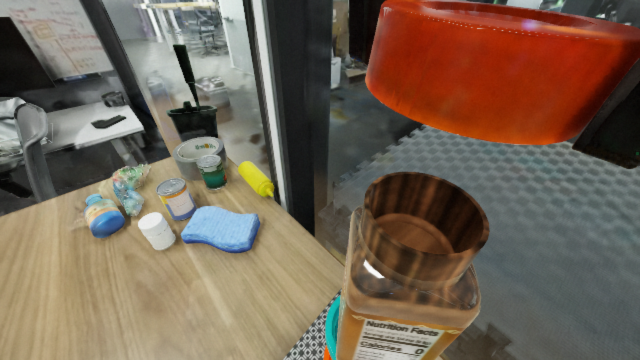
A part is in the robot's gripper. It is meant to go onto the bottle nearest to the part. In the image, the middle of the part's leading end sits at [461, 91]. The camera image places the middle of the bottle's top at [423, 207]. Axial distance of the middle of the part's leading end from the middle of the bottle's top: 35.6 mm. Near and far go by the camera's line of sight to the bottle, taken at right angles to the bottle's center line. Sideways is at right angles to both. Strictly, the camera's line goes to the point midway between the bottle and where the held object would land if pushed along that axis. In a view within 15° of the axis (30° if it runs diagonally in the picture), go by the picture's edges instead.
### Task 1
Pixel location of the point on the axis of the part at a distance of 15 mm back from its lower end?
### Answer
[496, 12]
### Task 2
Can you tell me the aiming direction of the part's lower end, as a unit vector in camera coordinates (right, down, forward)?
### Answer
[-0.06, 0.75, 0.66]
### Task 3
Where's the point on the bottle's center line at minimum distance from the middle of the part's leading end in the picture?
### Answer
[467, 95]
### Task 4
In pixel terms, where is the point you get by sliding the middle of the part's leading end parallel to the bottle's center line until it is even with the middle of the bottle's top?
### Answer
[420, 202]
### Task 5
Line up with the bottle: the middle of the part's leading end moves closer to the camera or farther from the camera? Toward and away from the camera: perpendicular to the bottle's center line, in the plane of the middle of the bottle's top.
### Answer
Closer
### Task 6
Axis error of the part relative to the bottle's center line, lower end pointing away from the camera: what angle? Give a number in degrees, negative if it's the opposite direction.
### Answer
0
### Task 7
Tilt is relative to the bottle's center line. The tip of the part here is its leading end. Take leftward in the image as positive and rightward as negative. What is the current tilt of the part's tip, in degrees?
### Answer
4°
